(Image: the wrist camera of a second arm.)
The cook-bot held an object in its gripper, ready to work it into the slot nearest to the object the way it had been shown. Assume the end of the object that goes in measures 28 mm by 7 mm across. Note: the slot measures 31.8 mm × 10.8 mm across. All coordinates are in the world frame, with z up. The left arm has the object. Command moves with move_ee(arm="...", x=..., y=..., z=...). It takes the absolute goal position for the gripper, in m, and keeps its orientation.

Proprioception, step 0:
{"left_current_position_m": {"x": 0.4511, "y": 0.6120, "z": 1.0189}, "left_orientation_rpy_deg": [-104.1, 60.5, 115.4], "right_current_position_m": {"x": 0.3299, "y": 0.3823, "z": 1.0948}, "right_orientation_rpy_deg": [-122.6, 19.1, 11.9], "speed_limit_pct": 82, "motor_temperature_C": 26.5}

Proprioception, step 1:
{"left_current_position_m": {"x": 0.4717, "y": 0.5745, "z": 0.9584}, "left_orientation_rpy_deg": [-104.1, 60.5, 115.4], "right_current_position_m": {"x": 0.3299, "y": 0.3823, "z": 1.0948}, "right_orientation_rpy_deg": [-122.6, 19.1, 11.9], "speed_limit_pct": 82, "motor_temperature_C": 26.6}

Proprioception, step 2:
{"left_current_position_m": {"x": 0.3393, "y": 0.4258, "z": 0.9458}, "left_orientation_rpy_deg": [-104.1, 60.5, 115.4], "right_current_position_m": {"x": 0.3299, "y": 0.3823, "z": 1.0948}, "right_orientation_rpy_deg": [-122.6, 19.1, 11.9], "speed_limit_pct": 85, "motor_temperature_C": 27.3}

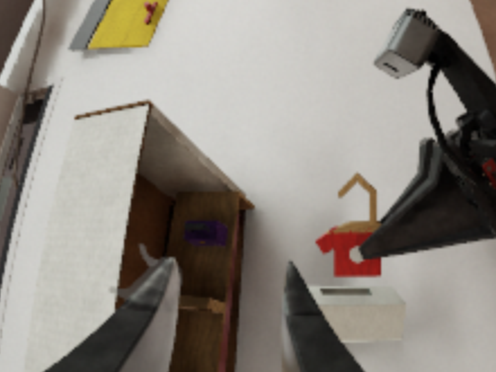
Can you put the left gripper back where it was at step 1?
move_ee(arm="left", x=0.4717, y=0.5745, z=0.9584)

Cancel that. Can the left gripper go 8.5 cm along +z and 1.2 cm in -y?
move_ee(arm="left", x=0.3393, y=0.4138, z=1.0308)
